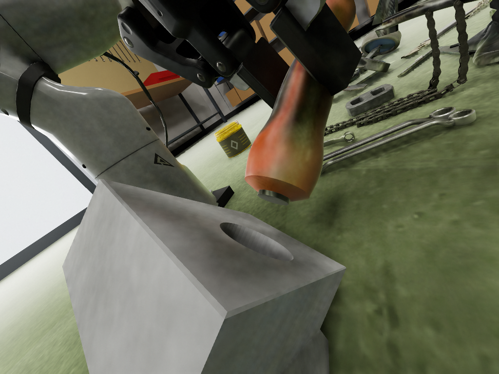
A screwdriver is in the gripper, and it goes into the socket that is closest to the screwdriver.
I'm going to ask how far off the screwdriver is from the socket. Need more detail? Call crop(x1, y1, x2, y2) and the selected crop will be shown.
crop(160, 20, 460, 320)
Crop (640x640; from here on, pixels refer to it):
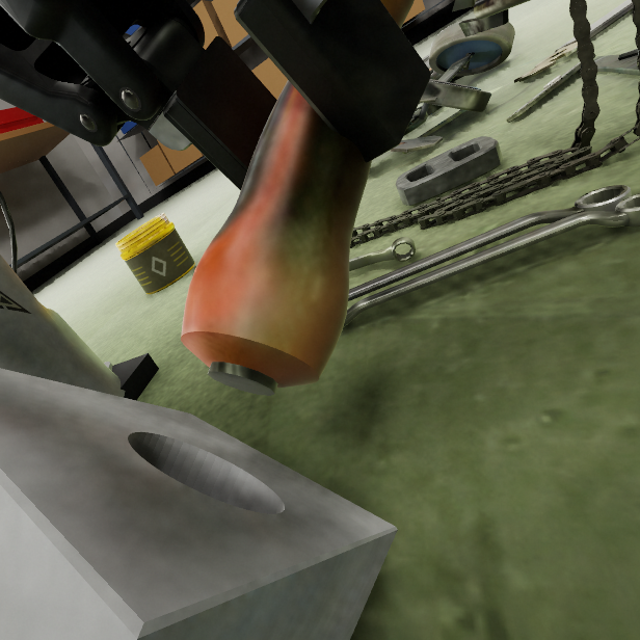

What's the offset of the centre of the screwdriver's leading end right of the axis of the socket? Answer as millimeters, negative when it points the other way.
-0.3

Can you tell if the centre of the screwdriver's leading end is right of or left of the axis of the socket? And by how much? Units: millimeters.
0.3 mm left

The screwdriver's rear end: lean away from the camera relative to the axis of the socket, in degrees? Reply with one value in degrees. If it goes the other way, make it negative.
11.8

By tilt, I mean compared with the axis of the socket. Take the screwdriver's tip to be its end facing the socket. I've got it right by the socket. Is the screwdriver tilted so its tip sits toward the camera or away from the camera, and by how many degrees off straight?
Tip toward the camera, 11.8°

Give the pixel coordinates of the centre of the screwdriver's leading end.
[240, 383]

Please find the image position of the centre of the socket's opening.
[205, 468]

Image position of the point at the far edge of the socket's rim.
[211, 453]

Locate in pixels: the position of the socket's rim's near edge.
[196, 490]

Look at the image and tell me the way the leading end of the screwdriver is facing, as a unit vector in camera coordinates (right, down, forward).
[-0.31, 0.93, -0.21]

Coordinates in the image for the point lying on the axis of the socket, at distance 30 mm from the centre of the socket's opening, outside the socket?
[265, 329]

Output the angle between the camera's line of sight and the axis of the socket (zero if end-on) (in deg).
77.0

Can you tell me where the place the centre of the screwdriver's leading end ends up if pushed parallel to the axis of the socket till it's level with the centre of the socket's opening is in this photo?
[204, 467]
